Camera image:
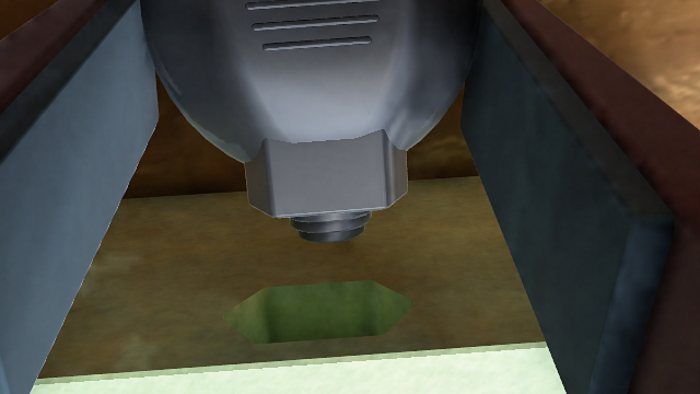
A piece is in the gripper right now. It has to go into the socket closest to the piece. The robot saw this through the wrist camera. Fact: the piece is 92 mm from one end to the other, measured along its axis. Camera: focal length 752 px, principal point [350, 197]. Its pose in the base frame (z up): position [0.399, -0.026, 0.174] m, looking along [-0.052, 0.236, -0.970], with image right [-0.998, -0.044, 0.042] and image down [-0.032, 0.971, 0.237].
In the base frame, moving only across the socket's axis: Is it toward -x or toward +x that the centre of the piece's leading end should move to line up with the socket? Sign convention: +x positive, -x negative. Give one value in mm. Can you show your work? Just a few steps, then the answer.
Move to the right ≈ -2.4 mm, along [-1.00, -0.10, -0.01]
Move further from the camera ≈ -5.5 mm, along [0.01, 0.00, -1.00]
x: -2.4 × -1.0 + -5.5 × 0.01 = 2.3 mm
Answer: 2.3
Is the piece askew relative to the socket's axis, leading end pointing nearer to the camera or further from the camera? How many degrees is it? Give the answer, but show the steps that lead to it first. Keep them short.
If it were straight, the piece would be seen about 74° from end-on
It's seen about 72° from end-on
Its tail end leans 74 - 72 = 2° nearer to the camera, so its leading end points further from the camera
Answer: further, 2°
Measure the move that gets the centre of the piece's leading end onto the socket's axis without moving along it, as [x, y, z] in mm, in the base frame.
[2.4, 0.2, 5.6]
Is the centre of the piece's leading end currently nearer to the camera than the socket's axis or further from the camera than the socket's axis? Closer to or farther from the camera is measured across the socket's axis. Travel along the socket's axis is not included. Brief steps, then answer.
Leading end at [331, 232], socket at [319, 309]
Gap along the axis ≈ 9.2 mm
Pushed straight in, it lands at [335, 293]
Its miss has a component of 14.5 px further from the camera
Scale that way ≈ 2.62 px/mm
Offset = 14.5 / 2.62 = 5.5 mm
Answer: further
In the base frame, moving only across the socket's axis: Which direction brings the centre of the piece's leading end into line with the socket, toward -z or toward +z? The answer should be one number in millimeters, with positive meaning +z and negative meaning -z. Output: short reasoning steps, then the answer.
Move to the right ≈ -2.4 mm, along [-1.00, -0.10, -0.01]
Move further from the camera ≈ -5.5 mm, along [0.01, 0.00, -1.00]
z: -2.4 × -0.01 + -5.5 × -1.0 = 5.5 mm
Answer: 5.5
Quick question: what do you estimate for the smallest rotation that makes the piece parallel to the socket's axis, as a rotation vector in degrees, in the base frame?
[1, 0, -1]
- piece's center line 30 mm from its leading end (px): [314, 16]
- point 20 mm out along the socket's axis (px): [309, 167]
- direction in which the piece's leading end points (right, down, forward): [0.07, 0.96, 0.26]
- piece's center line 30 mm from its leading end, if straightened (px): [317, 16]
